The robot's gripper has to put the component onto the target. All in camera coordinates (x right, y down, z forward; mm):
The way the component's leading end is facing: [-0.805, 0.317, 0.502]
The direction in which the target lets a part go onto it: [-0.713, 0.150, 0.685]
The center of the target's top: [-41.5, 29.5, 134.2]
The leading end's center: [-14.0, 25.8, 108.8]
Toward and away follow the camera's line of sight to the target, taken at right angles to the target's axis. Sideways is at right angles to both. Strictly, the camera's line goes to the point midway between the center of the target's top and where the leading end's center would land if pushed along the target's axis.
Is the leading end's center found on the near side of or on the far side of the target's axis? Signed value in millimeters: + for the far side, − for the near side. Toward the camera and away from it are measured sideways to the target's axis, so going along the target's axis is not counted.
1.0

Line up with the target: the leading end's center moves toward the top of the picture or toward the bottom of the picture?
Up

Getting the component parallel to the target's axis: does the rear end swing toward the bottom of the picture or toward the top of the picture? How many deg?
Down, 12°

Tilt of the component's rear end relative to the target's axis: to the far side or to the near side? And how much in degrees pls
Far side, 10°
